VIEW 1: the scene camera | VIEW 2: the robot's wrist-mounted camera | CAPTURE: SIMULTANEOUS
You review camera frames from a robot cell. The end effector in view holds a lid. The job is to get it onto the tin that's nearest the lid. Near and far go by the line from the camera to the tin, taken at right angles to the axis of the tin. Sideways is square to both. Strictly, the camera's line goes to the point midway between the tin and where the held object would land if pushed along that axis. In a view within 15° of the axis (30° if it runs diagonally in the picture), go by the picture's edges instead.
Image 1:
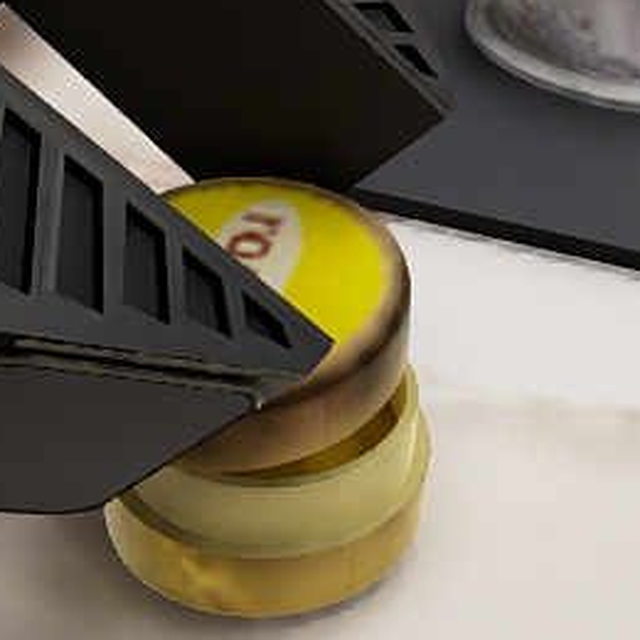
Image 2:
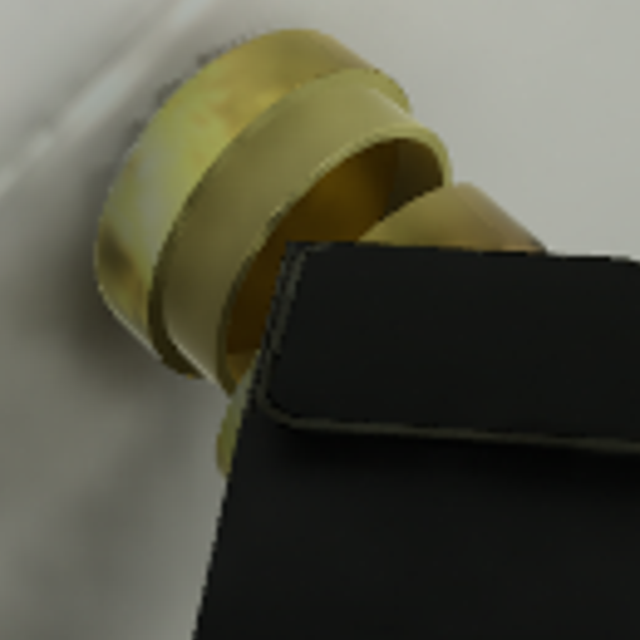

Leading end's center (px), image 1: [242, 341]
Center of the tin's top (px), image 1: [274, 385]
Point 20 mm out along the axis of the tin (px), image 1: [283, 201]
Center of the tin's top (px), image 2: [341, 268]
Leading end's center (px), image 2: [361, 334]
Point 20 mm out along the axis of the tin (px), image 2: [525, 422]
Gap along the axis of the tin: 5.0 mm
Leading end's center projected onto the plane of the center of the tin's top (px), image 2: [318, 298]
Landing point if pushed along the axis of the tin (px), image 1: [240, 385]
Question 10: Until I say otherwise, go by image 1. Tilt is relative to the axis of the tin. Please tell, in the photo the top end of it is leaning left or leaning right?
left
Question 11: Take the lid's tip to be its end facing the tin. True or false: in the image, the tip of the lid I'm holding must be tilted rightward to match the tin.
False
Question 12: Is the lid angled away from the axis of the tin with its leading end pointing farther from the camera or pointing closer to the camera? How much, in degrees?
Farther, 6.8°
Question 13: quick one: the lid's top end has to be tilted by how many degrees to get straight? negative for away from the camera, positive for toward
-6.8°
